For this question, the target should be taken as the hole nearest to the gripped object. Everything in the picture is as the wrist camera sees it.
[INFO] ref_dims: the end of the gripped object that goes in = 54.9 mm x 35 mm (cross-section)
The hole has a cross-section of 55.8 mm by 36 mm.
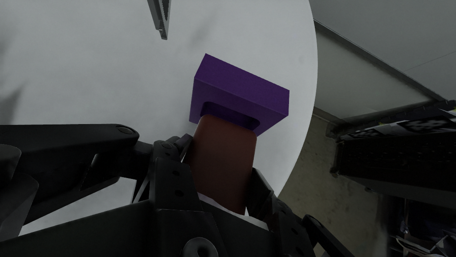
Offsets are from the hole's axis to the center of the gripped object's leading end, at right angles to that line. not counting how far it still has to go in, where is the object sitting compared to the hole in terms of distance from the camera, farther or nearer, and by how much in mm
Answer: farther, 4.7 mm
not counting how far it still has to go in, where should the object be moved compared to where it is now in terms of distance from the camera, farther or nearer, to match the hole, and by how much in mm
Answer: nearer, 4.7 mm
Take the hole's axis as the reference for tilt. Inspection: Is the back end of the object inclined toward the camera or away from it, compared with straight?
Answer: The back end is inclined 2° toward the camera.
